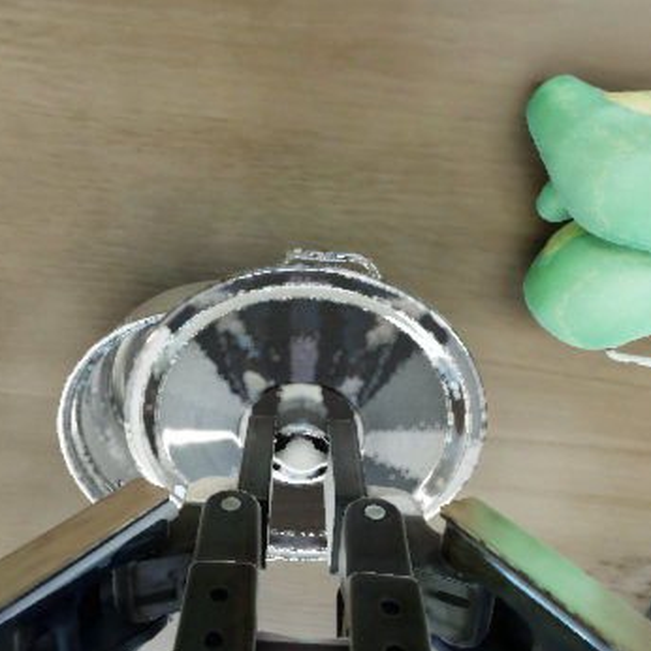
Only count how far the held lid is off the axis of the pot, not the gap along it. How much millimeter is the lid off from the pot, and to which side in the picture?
22.1 mm to the right

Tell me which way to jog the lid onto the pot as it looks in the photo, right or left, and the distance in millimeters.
Left, 22.1 millimeters

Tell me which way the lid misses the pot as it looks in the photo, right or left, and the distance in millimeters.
Right, 22.1 millimeters

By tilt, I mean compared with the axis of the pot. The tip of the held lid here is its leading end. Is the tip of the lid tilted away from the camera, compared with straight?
Yes

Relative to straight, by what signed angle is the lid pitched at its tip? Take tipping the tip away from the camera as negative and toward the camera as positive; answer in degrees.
-3°

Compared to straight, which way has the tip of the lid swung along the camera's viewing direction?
Away from the camera

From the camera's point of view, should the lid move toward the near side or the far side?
Toward the far side.
